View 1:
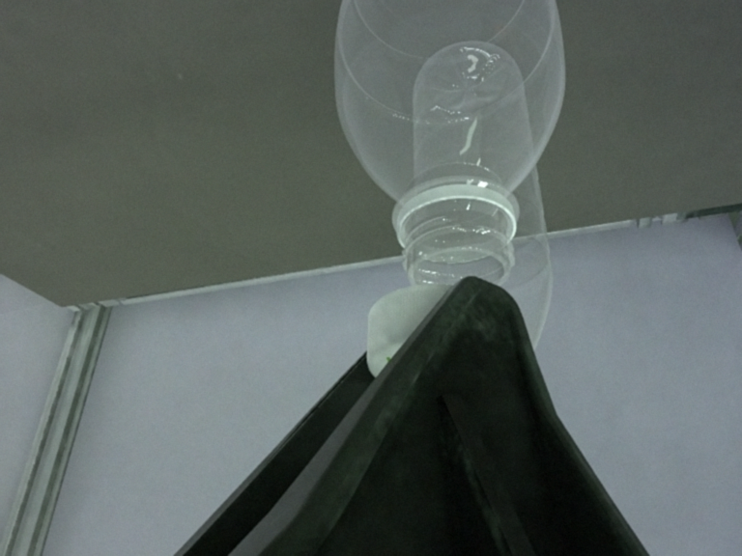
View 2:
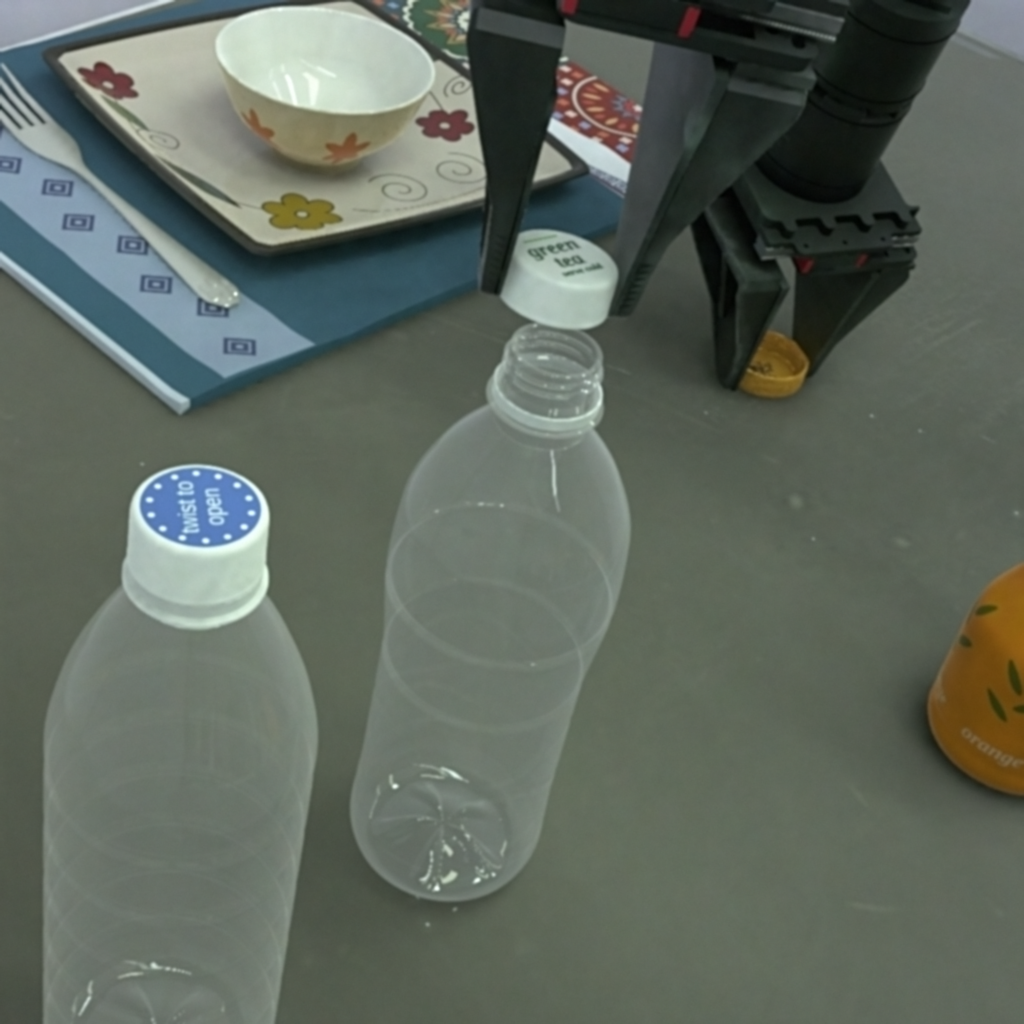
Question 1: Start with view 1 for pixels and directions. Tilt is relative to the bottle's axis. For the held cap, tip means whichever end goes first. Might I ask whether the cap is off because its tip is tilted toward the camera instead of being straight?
No
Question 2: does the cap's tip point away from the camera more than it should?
yes
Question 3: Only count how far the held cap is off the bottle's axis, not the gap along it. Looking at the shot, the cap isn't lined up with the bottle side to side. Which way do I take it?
Right
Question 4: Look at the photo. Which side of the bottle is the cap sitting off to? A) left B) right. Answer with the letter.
A
